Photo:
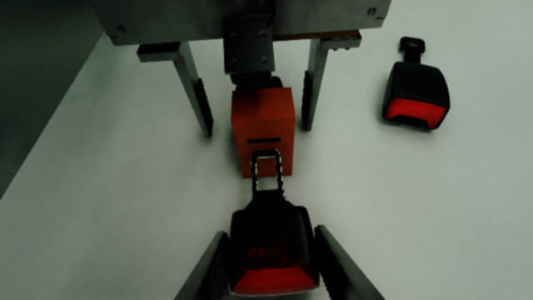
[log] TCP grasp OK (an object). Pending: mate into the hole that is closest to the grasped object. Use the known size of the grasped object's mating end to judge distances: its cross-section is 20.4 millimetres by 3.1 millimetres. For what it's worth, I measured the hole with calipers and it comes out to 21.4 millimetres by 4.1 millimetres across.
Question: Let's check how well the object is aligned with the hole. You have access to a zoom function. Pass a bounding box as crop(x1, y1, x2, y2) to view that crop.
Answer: crop(190, 110, 340, 260)
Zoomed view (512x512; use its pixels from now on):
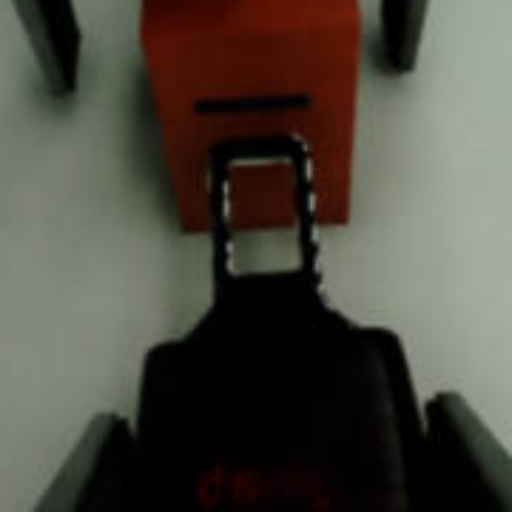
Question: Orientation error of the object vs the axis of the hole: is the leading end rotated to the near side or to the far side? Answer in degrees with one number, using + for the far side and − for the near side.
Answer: -13
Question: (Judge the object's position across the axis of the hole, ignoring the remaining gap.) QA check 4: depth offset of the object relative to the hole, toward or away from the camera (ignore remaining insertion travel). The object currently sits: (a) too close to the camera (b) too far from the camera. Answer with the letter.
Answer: b
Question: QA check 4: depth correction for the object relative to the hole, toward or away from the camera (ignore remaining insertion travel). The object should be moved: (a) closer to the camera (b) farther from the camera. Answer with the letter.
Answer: a
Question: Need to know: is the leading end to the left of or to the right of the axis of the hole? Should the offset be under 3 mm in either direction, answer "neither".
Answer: neither
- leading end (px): (257, 137)
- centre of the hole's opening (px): (252, 104)
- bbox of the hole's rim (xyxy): [199, 94, 305, 113]
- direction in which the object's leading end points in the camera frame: [-0.06, -0.91, 0.41]
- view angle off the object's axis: 66 deg
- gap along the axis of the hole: 7.5 mm
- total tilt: 13 deg
